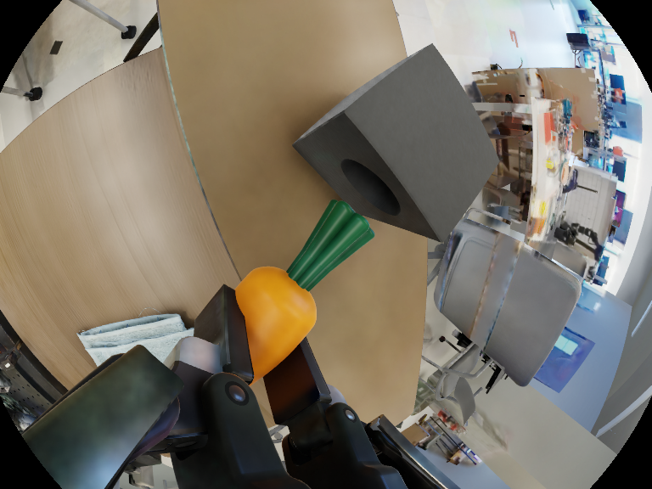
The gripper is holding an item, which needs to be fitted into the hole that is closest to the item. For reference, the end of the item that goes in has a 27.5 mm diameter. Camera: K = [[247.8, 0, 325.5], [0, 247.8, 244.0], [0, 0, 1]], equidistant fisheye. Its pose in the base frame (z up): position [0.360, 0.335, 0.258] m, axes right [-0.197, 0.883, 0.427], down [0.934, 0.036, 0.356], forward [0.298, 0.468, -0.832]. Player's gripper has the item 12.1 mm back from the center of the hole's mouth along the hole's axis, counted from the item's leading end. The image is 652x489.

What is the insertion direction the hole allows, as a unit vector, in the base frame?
[-0.81, 0.59, 0.00]

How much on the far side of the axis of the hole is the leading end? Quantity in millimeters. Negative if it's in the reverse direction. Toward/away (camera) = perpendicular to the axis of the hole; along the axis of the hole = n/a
-4

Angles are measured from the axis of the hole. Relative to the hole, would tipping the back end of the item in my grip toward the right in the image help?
No

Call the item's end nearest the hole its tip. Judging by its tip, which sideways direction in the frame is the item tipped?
Left

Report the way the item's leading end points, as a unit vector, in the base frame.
[-0.82, 0.57, -0.02]

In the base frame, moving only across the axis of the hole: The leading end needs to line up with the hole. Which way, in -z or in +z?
-z

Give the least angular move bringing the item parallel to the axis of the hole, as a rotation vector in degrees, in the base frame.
[1, 1, -1]
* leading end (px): [355, 214]
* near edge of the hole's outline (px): [379, 177]
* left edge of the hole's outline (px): [340, 162]
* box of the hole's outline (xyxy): [340, 159, 400, 215]
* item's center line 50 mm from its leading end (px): [264, 318]
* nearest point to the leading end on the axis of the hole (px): [348, 210]
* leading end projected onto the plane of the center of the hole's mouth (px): [377, 191]
